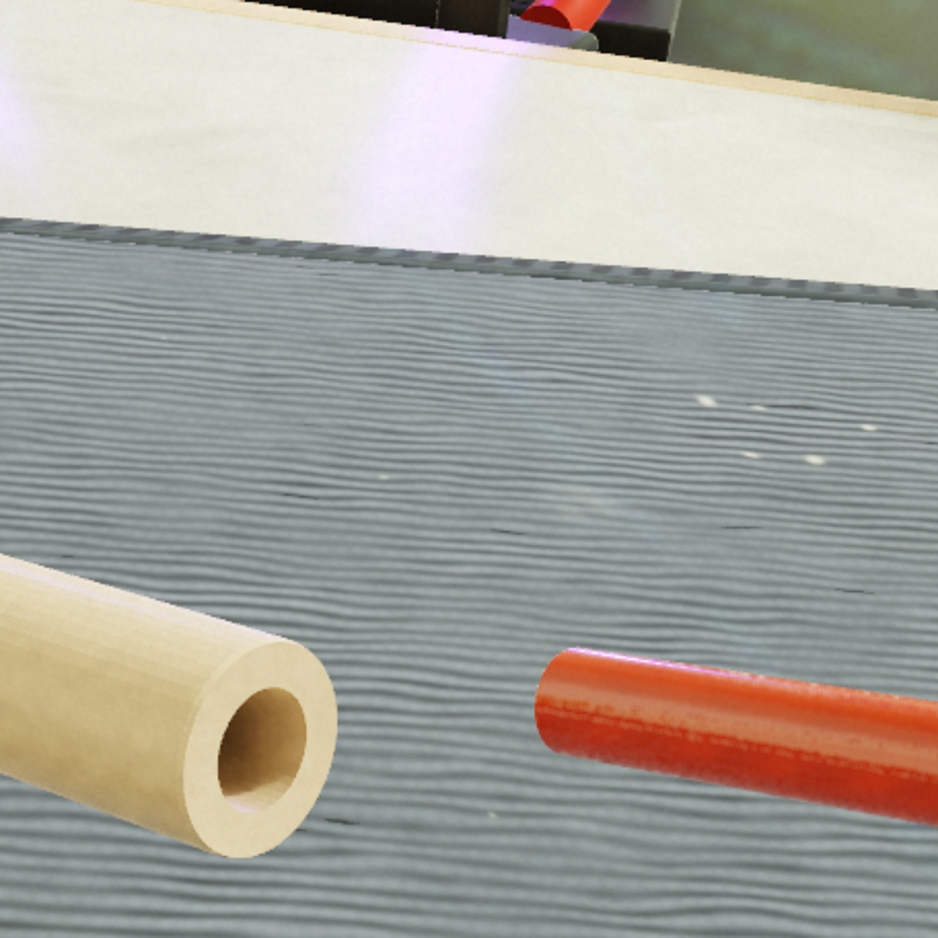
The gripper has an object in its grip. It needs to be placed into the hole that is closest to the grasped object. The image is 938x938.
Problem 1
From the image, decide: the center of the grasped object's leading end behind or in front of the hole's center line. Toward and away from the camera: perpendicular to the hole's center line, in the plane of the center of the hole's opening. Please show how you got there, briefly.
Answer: Leading end at [569, 701], hole at [262, 750]
Gap along the axis ≈ 21.8 mm
Pushed straight in, it lands at [331, 632]
Its miss has a component of 29.6 px away from the viewer
Scale that way ≈ 8.75 px/mm
Offset = 29.6 / 8.75 = 3.4 mm
Final answer: Behind
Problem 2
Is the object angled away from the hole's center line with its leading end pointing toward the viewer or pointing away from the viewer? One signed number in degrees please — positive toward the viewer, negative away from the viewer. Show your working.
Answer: Leading end at [569, 701]
20 mm back along its center line: [811, 742]
If it were straight, that would be at [824, 775]
The difference has a component of 19.2 px toward the viewer
At about 7.46 px/mm, that's 19.2 / 7.46 = 2.6 mm
Its rear end leans asin(2.6 / 20) = 7° that way, so its leading end points away from the viewer
Final answer: -7
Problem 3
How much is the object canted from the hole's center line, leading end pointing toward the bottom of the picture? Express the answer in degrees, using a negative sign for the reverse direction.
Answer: 5
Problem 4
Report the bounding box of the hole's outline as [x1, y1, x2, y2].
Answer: [217, 687, 306, 813]
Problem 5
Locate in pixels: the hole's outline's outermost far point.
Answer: [302, 761]
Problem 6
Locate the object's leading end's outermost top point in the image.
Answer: [582, 648]
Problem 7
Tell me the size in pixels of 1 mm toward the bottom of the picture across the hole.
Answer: 13.9
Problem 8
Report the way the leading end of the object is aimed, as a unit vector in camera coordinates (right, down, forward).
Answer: [-0.71, -0.11, 0.70]
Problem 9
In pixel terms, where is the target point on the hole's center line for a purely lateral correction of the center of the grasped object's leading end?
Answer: [500, 830]
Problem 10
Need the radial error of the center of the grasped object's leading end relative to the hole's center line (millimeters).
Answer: 10.3 mm
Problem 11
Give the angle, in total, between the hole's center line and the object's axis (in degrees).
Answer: 9°
